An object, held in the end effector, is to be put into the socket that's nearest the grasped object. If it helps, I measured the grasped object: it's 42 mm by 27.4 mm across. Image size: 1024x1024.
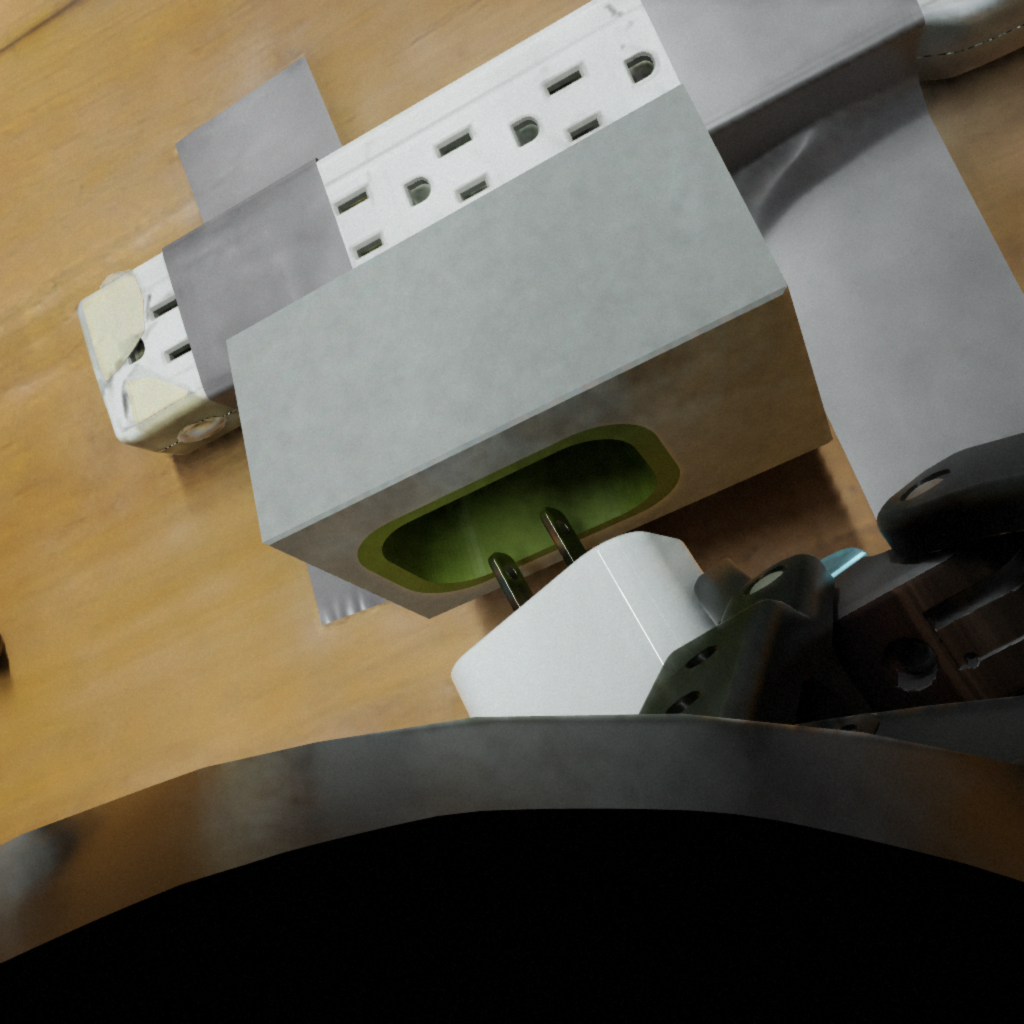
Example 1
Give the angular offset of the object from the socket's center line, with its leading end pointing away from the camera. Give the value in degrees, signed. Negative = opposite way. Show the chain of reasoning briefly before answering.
If it were straight, the object would be seen about 66° from end-on
It's seen about 65° from end-on
Its rear end leans 66 - 65 = 1° nearer to the camera, so its leading end points further from the camera
=> 1
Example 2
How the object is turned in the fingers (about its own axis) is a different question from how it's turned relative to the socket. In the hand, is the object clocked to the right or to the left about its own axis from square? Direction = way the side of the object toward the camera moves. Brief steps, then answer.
Across its leading end, its midline runs from (494, 557) to (551, 507)
Square in the fingers, that would run from (488, 555) to (557, 509)
So it's rolled about 17° to the left
=> Left
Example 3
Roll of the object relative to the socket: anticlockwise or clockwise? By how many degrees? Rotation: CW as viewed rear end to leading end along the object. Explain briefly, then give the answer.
Across its leading end, its midline runs from (494, 557) to (551, 507)
Matched to the socket, that would run from (489, 555) to (556, 509)
So it's rolled about 15° anticlockwise
=> 15 deg anticlockwise
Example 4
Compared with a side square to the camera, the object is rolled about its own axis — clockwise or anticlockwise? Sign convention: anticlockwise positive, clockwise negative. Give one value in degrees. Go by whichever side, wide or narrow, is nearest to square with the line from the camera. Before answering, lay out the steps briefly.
Across its leading end, its midline runs from (494, 557) to (551, 507)
Square to the camera, that would run from (486, 552) to (559, 512)
So it's rolled about 27° anticlockwise
=> 27
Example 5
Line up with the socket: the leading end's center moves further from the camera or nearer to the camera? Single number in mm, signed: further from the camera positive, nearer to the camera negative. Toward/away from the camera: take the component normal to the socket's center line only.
0.1
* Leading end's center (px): (522, 532)
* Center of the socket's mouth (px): (522, 518)
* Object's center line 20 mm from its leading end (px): (577, 630)
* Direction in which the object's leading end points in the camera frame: [-0.44, -0.78, 0.44]
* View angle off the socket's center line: 65 deg
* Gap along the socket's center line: 2.7 mm
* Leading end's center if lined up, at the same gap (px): (526, 531)
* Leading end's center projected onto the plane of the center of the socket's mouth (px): (518, 518)
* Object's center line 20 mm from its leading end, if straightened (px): (556, 639)
